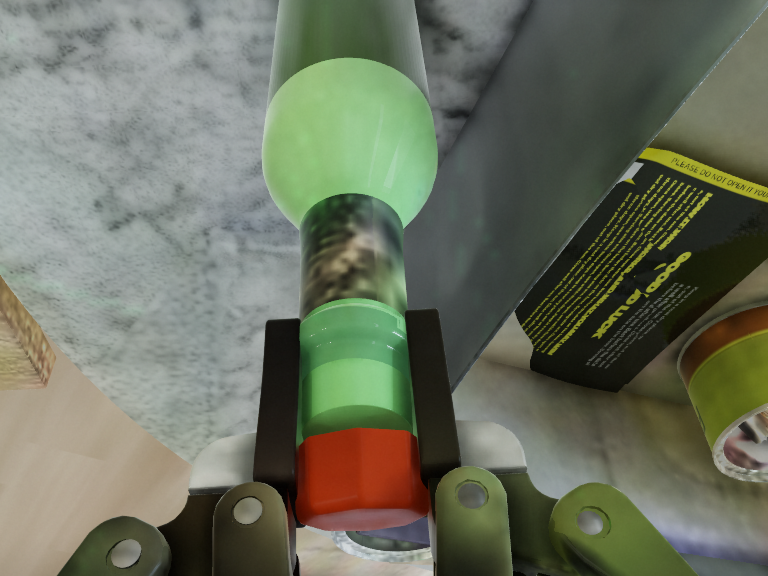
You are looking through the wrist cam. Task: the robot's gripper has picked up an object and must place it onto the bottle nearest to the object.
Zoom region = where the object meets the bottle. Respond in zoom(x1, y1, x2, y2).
zoom(260, 310, 460, 510)
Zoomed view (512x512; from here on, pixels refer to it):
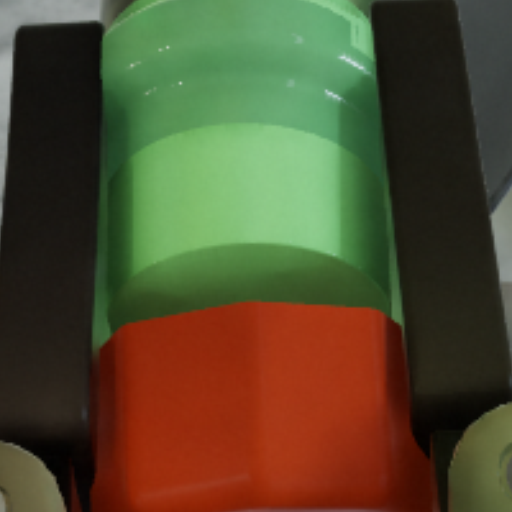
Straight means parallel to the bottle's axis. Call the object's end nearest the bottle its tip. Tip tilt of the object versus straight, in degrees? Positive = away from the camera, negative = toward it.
-15.7°
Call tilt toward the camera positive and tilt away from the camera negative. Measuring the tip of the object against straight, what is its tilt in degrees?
+15.7°
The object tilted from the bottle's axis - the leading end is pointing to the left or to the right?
left
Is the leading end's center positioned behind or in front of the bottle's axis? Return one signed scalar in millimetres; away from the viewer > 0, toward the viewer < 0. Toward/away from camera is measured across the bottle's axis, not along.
-2.4
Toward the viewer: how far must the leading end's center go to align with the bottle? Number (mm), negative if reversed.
-2.4
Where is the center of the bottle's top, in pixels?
(248, 325)
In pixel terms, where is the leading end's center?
(255, 350)
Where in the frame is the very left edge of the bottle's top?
(102, 330)
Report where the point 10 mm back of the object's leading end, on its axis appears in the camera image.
(262, 488)
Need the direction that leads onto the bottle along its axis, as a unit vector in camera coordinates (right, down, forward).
[-0.04, -0.72, 0.69]
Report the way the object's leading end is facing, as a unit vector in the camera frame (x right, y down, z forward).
[-0.07, -0.88, 0.47]
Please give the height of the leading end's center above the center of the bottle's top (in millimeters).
3.7
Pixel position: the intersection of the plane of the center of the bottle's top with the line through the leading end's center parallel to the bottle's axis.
(254, 307)
